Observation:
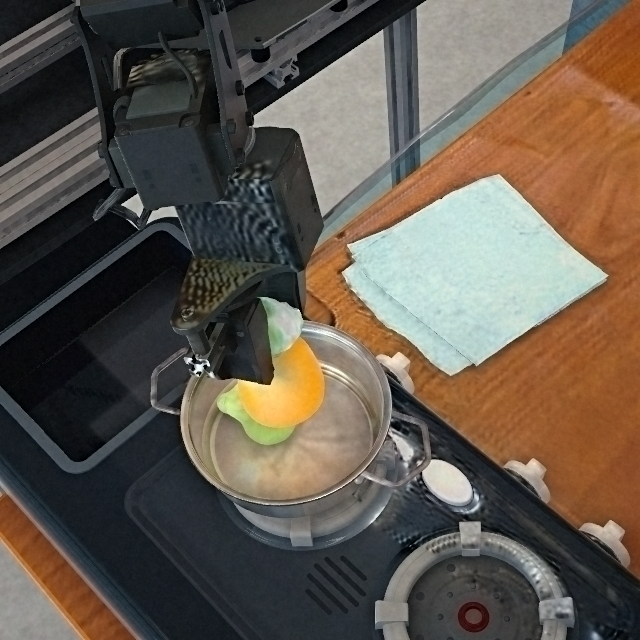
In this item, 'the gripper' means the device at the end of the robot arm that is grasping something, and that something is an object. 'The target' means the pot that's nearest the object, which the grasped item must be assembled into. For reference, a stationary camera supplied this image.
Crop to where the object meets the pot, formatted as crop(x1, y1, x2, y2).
crop(120, 270, 470, 620)
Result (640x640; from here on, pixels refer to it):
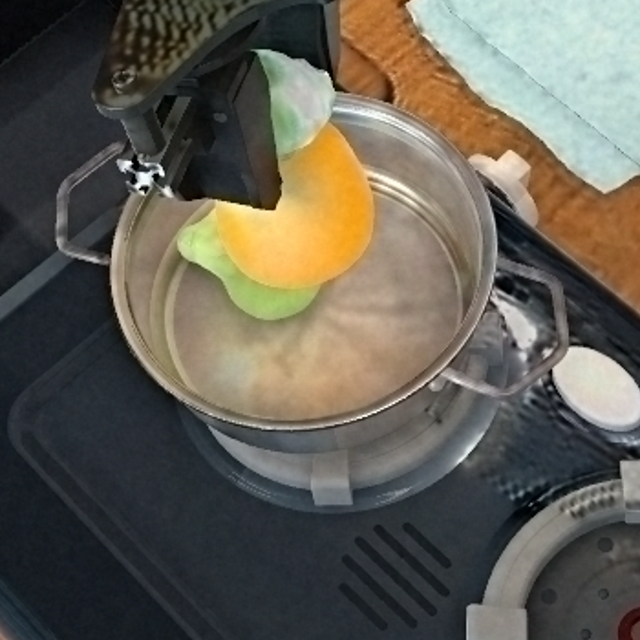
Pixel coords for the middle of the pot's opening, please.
(301,251)
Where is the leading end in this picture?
(301,233)
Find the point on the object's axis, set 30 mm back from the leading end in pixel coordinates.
(280,155)
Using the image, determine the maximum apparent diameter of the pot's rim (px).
372 px
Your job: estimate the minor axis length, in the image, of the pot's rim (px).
316 px
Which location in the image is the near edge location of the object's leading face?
(313,289)
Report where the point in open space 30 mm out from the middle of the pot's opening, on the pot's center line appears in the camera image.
(287,189)
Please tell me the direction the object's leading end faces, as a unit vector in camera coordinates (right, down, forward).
[0.15, 0.68, 0.72]
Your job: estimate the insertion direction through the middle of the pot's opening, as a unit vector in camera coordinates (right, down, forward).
[0.09, 0.57, 0.81]
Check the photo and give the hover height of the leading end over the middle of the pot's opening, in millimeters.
9 mm
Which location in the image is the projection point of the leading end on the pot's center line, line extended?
(297,232)
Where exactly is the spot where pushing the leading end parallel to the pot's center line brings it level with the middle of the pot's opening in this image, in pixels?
(305,252)
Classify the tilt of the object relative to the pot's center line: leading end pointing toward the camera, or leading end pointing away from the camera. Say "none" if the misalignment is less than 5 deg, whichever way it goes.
Toward
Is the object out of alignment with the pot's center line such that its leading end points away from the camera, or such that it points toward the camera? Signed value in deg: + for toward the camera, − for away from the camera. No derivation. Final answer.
9
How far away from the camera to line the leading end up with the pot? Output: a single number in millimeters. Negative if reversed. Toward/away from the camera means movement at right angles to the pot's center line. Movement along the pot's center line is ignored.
0
